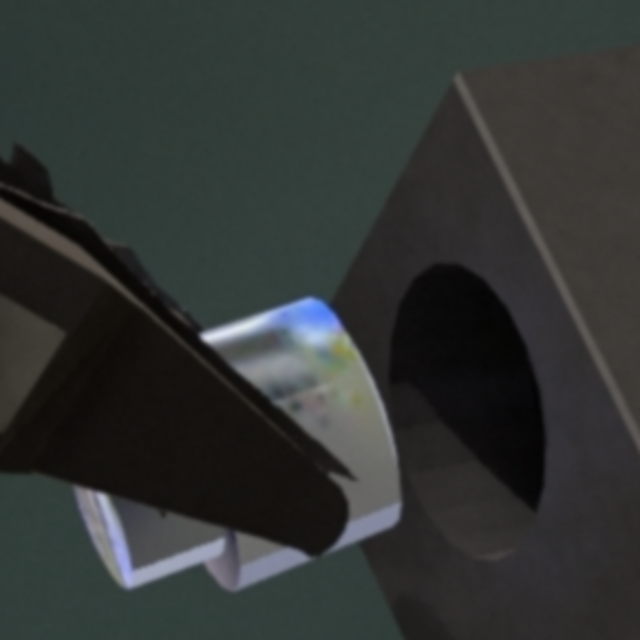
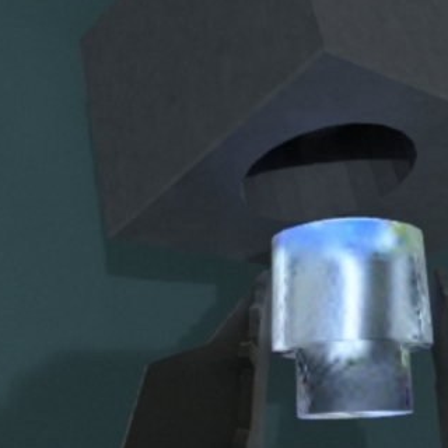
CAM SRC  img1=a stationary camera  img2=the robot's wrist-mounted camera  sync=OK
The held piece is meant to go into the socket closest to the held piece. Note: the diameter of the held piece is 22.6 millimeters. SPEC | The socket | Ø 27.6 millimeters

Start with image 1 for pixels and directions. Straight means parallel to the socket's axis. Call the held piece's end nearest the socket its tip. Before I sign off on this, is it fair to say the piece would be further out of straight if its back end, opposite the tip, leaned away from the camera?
Yes
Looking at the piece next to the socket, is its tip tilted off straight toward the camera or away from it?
Its tip is tilted off toward the camera.
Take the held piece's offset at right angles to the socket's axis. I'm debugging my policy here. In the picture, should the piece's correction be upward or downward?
Downward
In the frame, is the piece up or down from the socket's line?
It's up from the line in the frame.
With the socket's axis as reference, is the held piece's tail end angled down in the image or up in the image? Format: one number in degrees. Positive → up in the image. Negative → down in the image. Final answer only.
-9
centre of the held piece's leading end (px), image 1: (360,408)
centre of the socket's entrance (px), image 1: (465,412)
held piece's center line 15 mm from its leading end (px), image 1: (209,464)
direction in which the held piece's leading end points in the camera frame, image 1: [0.90, -0.35, 0.25]
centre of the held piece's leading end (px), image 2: (346,231)
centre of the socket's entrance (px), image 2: (329,175)
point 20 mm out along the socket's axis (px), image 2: (362,292)
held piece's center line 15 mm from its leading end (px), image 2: (351,334)
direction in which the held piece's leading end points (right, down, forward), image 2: [-0.05, -0.96, 0.28]
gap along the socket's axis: 11.0 mm
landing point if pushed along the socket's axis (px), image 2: (329,168)
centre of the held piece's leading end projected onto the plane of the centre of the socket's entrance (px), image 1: (464,389)
